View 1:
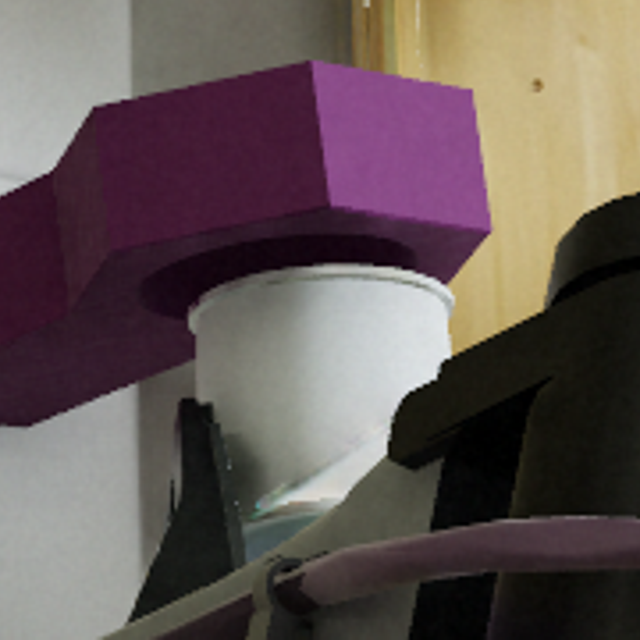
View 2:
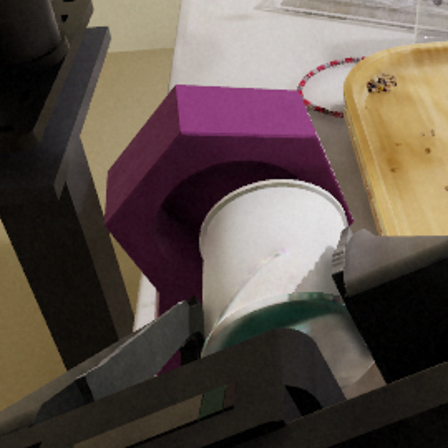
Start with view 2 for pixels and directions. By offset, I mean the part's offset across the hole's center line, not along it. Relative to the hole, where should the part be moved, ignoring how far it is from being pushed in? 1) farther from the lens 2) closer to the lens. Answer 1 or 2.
2

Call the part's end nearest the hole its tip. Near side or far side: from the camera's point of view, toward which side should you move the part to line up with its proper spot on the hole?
Near side

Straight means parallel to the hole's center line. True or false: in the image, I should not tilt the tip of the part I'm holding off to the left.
False

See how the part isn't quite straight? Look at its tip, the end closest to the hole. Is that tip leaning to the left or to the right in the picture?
Right

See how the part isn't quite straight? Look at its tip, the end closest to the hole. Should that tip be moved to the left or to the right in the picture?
Left

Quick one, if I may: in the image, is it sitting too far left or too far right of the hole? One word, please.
right

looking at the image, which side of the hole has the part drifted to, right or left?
right

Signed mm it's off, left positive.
-11.2 mm
